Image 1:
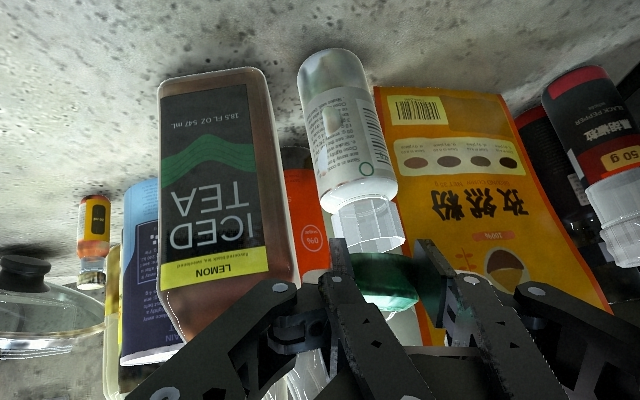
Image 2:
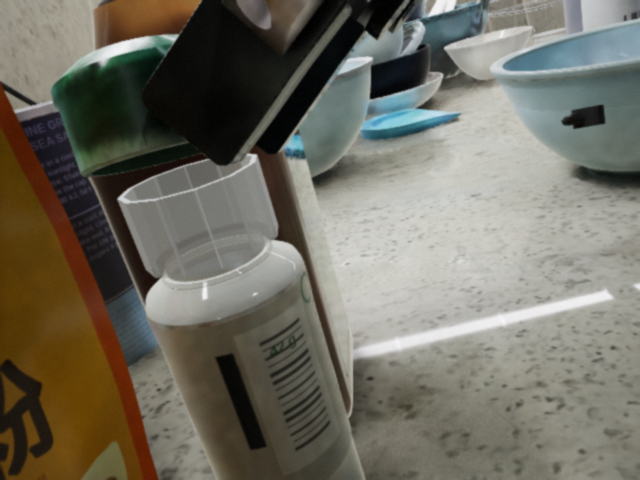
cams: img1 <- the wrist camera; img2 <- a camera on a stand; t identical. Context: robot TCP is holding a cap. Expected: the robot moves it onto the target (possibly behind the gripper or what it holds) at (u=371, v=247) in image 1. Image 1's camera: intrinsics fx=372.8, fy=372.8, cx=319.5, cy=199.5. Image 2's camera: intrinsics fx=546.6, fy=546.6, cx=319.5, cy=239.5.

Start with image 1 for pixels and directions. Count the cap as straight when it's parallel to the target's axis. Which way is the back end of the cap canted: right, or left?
It's canted left.

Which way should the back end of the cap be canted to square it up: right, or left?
It should be canted right.

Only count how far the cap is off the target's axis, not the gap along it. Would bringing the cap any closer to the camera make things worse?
No
